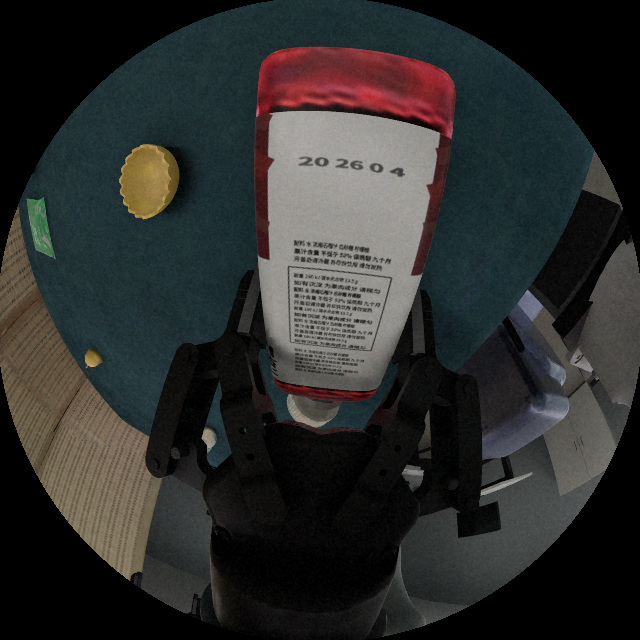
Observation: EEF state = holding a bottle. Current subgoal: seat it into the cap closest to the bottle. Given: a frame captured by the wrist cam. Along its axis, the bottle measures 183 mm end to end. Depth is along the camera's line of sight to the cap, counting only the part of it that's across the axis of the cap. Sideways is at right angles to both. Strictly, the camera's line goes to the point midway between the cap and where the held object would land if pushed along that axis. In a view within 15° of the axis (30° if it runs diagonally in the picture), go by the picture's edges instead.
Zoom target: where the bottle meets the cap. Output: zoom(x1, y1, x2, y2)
zoom(280, 250, 480, 450)
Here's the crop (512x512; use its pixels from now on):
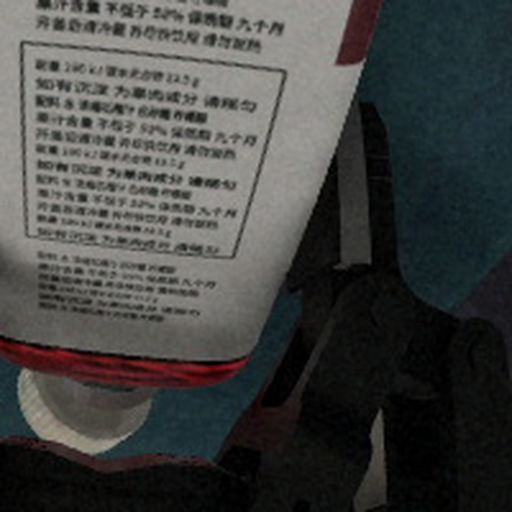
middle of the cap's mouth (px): (95, 379)
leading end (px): (110, 361)
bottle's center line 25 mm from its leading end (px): (117, 309)
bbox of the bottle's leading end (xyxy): [54, 317, 166, 410]
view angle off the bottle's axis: 33 degrees
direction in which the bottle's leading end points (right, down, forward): [-0.06, 0.78, 0.63]
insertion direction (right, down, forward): [-0.44, 0.68, 0.59]
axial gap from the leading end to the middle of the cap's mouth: 11 mm
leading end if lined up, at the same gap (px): (110, 363)
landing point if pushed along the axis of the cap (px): (95, 377)
